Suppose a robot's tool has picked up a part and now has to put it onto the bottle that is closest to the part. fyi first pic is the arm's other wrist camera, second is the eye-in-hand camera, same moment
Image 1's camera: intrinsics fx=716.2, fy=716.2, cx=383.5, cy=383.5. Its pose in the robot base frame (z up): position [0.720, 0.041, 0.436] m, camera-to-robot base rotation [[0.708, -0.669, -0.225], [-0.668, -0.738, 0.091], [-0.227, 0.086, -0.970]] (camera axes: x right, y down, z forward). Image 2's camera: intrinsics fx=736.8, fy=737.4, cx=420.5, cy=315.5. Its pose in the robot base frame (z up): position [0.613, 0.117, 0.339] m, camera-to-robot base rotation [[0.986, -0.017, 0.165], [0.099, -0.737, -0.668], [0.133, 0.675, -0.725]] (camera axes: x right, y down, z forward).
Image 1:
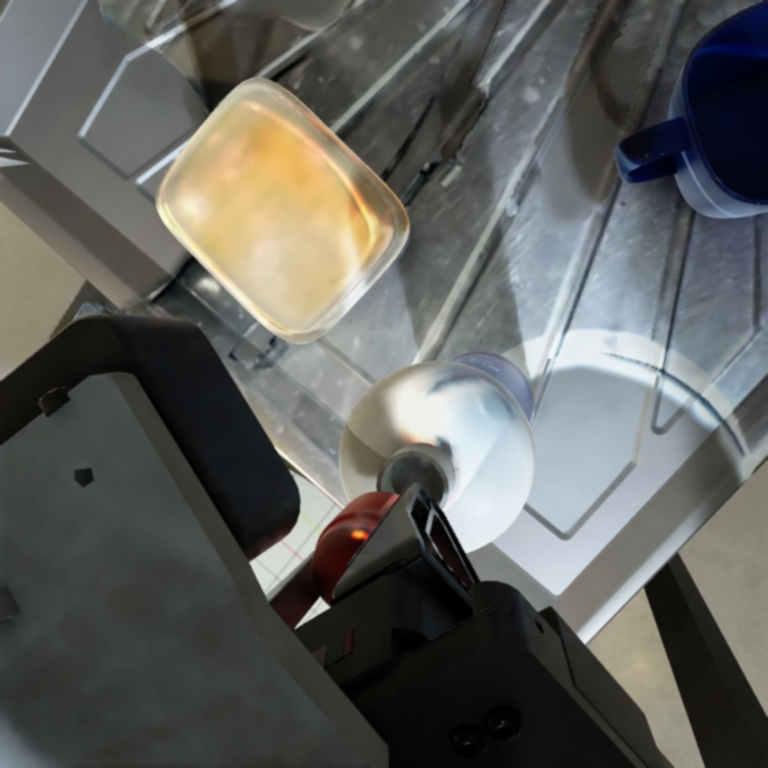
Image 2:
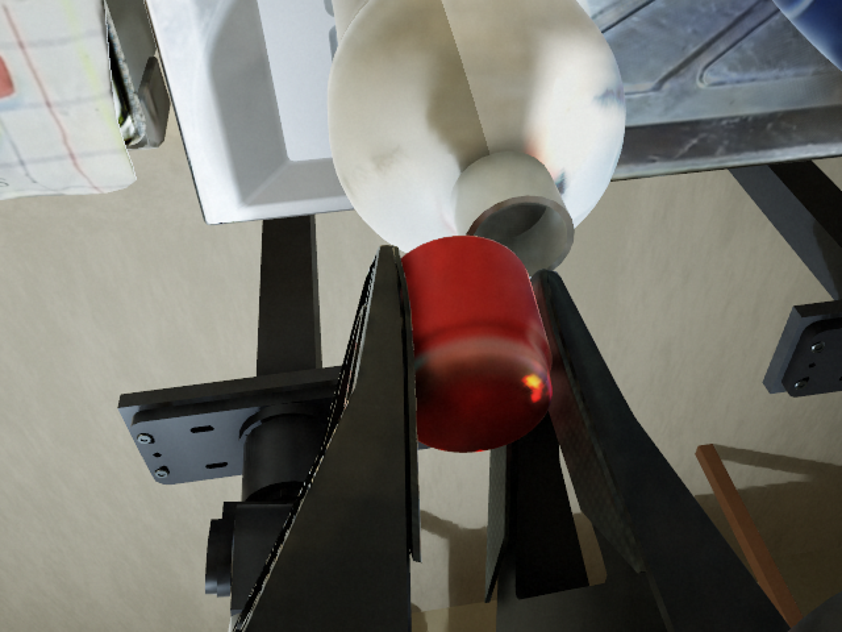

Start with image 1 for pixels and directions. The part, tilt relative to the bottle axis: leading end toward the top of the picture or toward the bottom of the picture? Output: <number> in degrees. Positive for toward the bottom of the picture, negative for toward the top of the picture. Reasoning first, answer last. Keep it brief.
Leading end at (384, 535)
10 mm back along its center line: (375, 547)
If it were straight, that would be at (376, 546)
The difference has a component of 1.6 px toward the bottom of the picture
At about 3.46 px/mm, that's 1.6 / 3.46 = 0.5 mm
Its back end leans asin(0.5 / 10) = 3° that way, so its leading end points toward the top of the picture
Final answer: -3
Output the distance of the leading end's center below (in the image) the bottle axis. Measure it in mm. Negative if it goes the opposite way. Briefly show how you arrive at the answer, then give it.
Leading end at (384, 535), bottle at (412, 487)
Gap along the axis ≈ 8.3 mm
Pushed straight on, it lands at (390, 527)
Its miss has a component of 41.4 px toward the bottom of the picture
Scale that way ≈ 3.22 px/mm
Offset = 41.4 / 3.22 = 12.9 mm
Final answer: 12.9
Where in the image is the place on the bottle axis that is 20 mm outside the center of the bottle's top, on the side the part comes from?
(398, 504)
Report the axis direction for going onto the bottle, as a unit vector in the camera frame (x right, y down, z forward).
[0.23, -0.09, 0.97]
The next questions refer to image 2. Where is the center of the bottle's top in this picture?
(518, 243)
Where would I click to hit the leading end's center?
(454, 289)
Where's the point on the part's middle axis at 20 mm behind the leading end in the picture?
(468, 367)
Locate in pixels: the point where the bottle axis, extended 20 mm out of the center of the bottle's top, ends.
(544, 311)
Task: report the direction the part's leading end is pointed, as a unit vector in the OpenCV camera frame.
[-0.09, -0.69, 0.72]
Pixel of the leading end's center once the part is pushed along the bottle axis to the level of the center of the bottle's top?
(447, 262)
